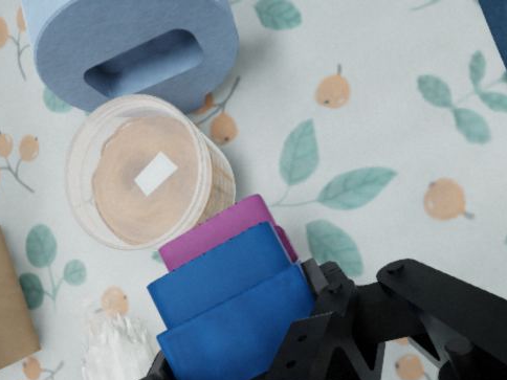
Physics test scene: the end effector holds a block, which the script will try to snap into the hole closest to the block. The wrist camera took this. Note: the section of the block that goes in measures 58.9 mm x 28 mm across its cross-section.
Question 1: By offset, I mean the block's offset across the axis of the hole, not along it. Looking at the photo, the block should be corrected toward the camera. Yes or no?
No

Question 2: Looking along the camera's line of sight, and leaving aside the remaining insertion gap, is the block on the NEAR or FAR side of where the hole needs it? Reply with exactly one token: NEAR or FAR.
NEAR

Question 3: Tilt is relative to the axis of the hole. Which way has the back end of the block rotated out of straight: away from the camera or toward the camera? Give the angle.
Toward the camera, 2.2°

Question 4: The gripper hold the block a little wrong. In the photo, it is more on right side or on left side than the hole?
Right side

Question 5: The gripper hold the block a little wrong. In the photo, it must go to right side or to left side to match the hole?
Left side

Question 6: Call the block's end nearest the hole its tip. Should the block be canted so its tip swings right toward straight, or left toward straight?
Right
